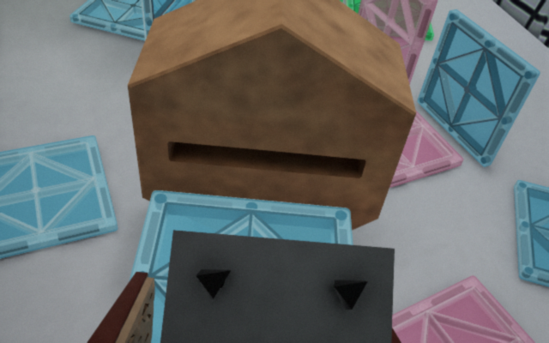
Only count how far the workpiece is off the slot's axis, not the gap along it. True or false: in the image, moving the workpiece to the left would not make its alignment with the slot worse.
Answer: False

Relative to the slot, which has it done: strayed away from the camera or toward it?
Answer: away
